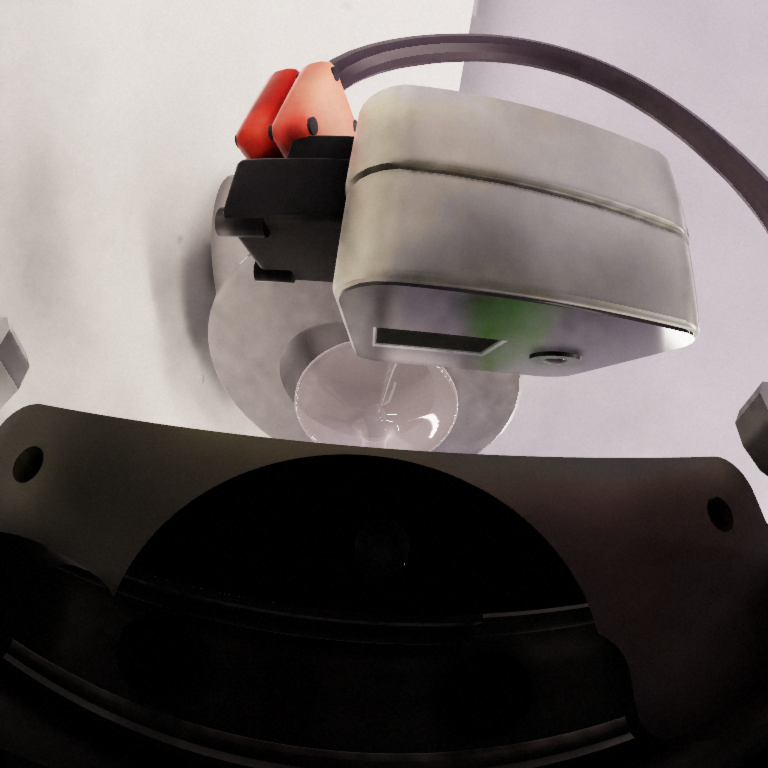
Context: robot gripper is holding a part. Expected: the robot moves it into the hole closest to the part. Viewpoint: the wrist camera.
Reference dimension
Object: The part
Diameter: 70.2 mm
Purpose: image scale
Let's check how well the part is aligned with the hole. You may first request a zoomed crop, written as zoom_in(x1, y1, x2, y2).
zoom_in(240, 240, 550, 550)
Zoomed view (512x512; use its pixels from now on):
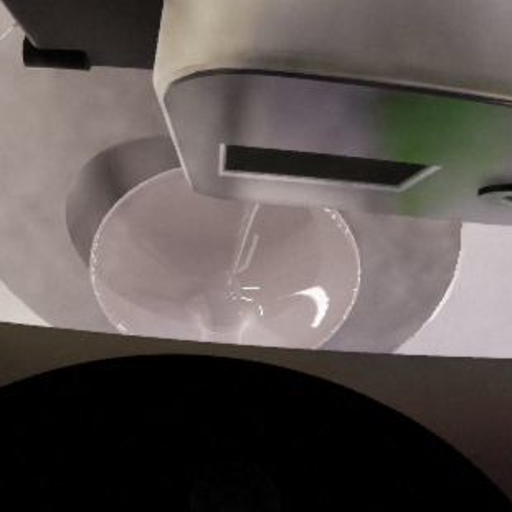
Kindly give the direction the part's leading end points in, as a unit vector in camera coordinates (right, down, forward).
[0.02, -0.60, 0.80]
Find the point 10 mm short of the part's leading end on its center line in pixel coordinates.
(223, 302)
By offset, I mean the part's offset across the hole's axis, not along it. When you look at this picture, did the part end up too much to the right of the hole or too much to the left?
right
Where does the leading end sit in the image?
(224, 276)
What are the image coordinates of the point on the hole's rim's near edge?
(214, 142)
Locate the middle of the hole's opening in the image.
(189, 244)
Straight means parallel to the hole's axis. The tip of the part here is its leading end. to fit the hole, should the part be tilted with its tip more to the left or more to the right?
right
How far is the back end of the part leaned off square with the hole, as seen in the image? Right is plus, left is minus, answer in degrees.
6°
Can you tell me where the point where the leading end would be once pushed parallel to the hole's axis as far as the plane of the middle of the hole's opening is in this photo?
(230, 252)
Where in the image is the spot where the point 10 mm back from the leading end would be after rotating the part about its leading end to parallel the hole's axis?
(217, 305)
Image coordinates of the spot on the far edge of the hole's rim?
(171, 319)
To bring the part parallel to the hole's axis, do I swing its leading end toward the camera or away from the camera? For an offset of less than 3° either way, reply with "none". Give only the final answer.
Toward
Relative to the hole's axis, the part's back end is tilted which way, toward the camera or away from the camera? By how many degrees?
9° toward
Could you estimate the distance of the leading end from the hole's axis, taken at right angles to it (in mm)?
11
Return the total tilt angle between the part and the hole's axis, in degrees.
11
